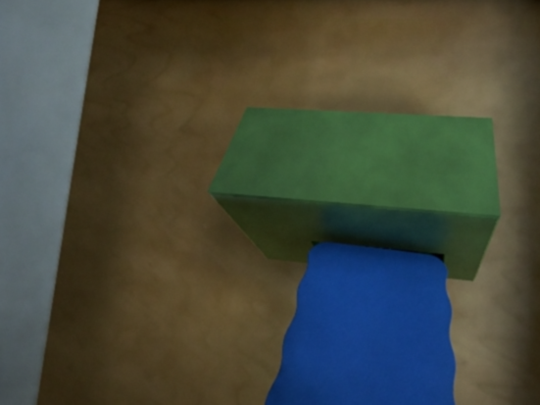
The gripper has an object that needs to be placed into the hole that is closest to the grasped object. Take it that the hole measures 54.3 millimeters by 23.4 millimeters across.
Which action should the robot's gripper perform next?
Tilt the object's tail end 18° farther from the camera, pivoting on its leading end. Turn it 7° counterclockwise, as seen from its tail end. Move the object 6 mm farther from the camera. Then push it straight in.
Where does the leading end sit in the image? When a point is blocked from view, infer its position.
(377, 264)
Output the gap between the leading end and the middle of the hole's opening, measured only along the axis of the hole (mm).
5 mm
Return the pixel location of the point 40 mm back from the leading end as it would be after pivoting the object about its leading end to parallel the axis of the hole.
(362, 387)
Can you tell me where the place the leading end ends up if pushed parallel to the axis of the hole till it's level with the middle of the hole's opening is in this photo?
(379, 253)
